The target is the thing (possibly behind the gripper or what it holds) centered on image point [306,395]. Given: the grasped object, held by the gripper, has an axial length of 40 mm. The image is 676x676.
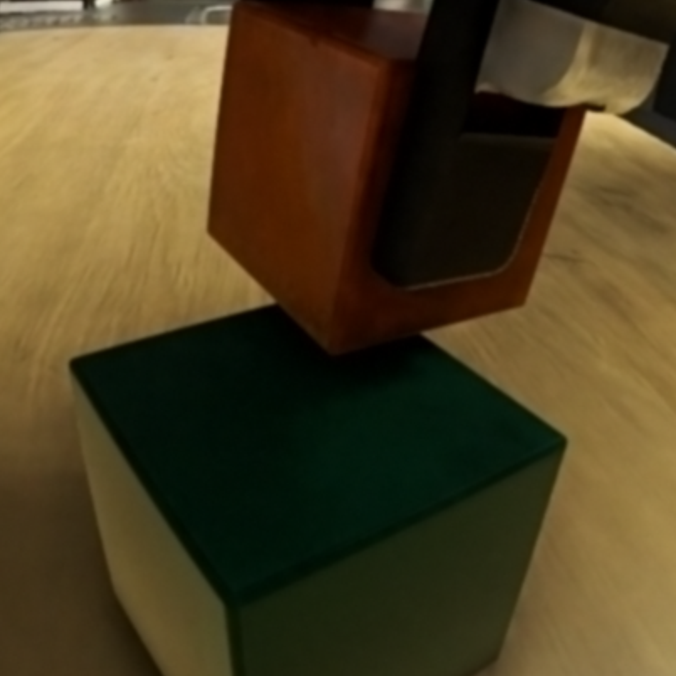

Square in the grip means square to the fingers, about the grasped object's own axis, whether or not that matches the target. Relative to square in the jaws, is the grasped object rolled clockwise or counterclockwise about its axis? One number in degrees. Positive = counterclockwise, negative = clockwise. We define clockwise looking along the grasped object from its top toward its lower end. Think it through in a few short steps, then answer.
Across its lower end, its midline runs from [258, 289] to [449, 254]
Square in the fingers, that would run from [259, 289] to [448, 253]
So it's rolled about 1° clockwise
So: -1
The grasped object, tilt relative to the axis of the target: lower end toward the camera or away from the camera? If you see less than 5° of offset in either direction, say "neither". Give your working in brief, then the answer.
If it were straight, the grasped object would be seen about 66° from end-on
It's seen about 63° from end-on
Its top leans 66 - 63 = 3° toward the camera, so its lower end points away from the camera
So: neither
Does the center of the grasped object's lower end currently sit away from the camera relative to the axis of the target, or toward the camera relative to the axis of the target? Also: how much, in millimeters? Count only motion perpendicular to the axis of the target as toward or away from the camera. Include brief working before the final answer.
Lower end at [363, 269], target at [306, 395]
Gap along the axis ≈ 4.7 mm
Pushed straight on, it lands at [360, 295]
Its miss has a component of 102.4 px away from the camera
Scale that way ≈ 3.4 px/mm
Offset = 102.4 / 3.4 = 30.1 mm
So: Away, 30.1 mm
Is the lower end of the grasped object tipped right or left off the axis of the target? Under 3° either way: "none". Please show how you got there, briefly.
Lower end at [363, 269]
30 mm back along its center line: [400, 92]
If it were straight, that would be at [383, 87]
The difference has a component of 16.9 px right
At about 6.82 px/mm, that's 16.9 / 6.82 = 2.5 mm
Its top leans asin(2.5 / 30) = 5° that way, so its lower end points left
So: Left
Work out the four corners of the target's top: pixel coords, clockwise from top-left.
[64, 355], [351, 281], [575, 436], [228, 604]
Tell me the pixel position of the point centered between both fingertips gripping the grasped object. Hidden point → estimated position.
[348, 212]
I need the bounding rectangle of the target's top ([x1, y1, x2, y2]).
[64, 281, 575, 604]
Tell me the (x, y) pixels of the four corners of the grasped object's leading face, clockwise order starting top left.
[203, 234], [384, 209], [526, 309], [330, 360]
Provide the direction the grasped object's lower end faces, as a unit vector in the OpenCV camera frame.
[-0.21, 0.80, 0.57]
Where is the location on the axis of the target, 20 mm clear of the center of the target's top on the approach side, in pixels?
[314, 253]
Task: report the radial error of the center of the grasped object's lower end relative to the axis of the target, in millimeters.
30.9 mm
